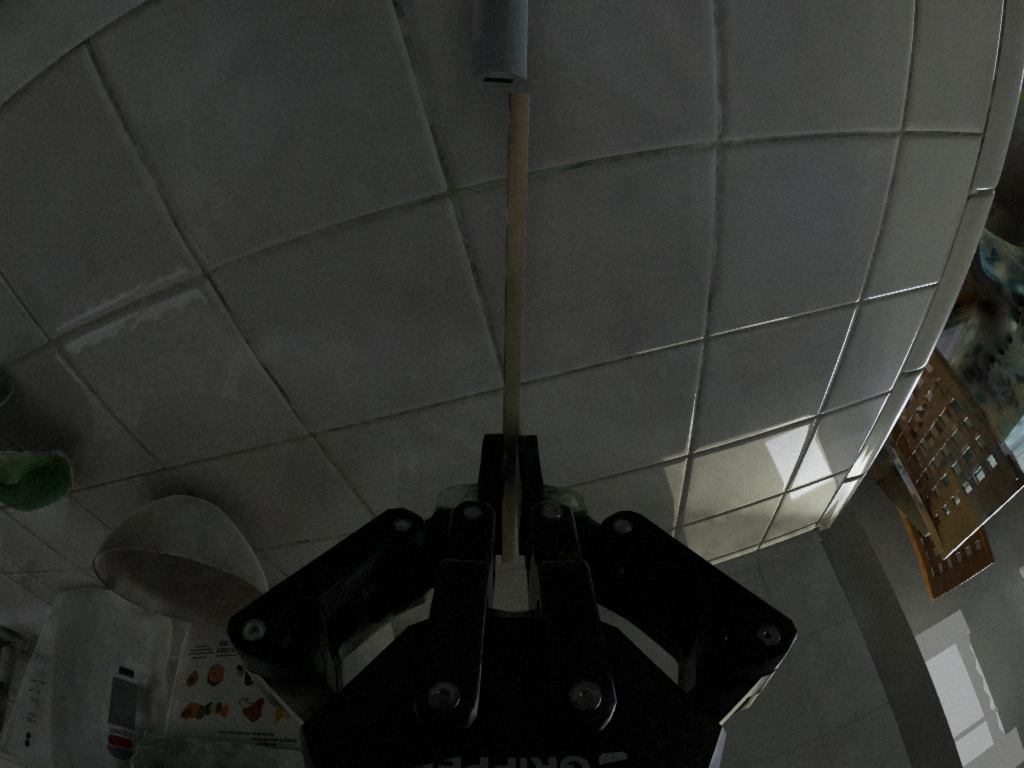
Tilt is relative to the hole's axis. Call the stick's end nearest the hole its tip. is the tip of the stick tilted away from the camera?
no
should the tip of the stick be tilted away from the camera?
yes
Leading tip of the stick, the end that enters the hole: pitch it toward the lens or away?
Away
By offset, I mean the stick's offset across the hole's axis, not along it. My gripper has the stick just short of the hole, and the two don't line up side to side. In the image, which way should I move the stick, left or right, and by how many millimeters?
Left, 5.6 mm
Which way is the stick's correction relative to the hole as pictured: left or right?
Left
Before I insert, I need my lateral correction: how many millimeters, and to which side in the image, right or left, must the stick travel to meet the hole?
5.6 mm, left
